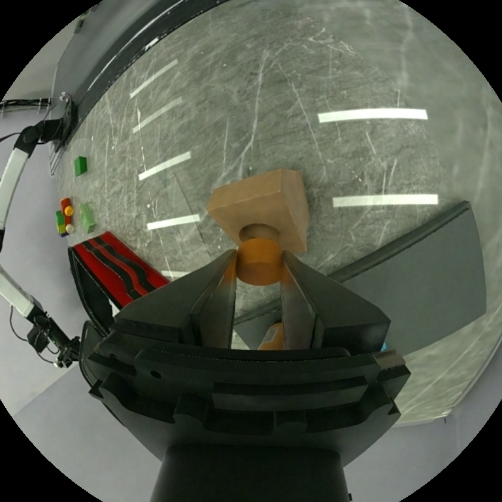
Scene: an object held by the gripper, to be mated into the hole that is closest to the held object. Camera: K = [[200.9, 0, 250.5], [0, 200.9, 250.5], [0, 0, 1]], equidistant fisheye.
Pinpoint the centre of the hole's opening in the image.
(260, 237)
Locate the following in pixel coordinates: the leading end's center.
(260, 253)
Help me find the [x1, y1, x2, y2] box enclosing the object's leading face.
[237, 238, 283, 266]
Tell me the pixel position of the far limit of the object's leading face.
(258, 266)
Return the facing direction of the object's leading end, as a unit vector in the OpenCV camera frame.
[0.05, -0.80, 0.60]
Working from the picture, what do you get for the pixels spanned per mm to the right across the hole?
1.5
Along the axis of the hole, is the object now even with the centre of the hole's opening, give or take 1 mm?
No
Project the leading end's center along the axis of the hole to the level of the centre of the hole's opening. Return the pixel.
(262, 232)
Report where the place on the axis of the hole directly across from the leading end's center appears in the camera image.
(257, 258)
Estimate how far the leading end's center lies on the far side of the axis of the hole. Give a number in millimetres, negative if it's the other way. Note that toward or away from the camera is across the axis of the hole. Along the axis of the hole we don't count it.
-6
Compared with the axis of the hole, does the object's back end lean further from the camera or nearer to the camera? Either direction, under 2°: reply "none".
Nearer
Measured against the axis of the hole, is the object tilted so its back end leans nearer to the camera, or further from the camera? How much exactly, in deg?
6° nearer
